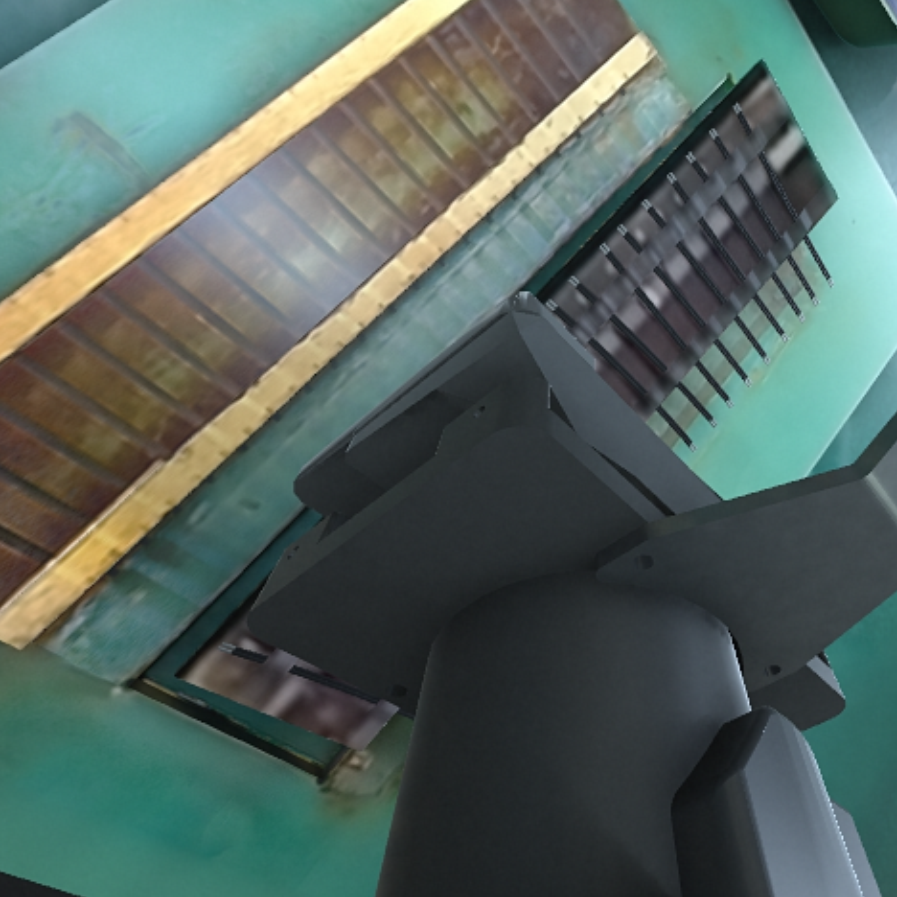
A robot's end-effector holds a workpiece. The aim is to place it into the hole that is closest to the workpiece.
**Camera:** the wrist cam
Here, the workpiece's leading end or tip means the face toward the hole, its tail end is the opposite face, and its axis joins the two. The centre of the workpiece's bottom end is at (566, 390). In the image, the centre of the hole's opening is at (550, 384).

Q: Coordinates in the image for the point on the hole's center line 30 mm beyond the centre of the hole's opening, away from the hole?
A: (581, 394)

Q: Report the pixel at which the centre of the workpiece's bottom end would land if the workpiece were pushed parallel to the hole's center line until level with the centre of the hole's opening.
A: (548, 384)

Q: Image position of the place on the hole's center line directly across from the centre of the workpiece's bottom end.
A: (569, 390)

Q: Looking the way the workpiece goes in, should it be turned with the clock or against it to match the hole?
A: With it

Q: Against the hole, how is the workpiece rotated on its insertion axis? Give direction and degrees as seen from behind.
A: Anticlockwise 2°

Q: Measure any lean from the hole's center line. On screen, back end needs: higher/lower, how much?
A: Higher, 7°

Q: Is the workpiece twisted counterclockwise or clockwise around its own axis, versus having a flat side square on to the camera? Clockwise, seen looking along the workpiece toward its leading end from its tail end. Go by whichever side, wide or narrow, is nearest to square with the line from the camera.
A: Clockwise
